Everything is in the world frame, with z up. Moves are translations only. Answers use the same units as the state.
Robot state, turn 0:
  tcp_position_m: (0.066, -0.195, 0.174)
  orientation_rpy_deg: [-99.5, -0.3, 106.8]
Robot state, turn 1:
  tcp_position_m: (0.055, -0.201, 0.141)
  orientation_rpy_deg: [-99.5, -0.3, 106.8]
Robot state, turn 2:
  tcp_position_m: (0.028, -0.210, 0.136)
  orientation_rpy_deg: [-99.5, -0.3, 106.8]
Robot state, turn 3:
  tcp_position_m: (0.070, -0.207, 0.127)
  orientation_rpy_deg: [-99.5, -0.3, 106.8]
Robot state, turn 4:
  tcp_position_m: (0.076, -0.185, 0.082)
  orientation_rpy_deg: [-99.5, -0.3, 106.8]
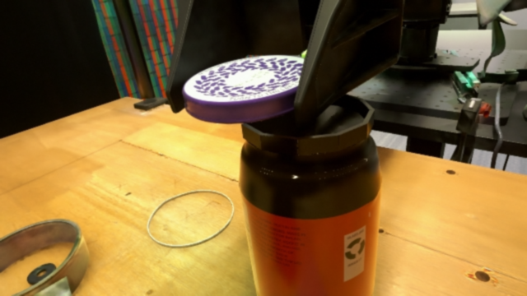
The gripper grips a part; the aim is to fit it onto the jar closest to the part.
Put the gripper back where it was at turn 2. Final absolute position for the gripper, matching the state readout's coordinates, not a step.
(0.028, -0.210, 0.136)

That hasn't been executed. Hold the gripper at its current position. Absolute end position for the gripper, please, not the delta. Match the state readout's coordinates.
(0.076, -0.185, 0.082)
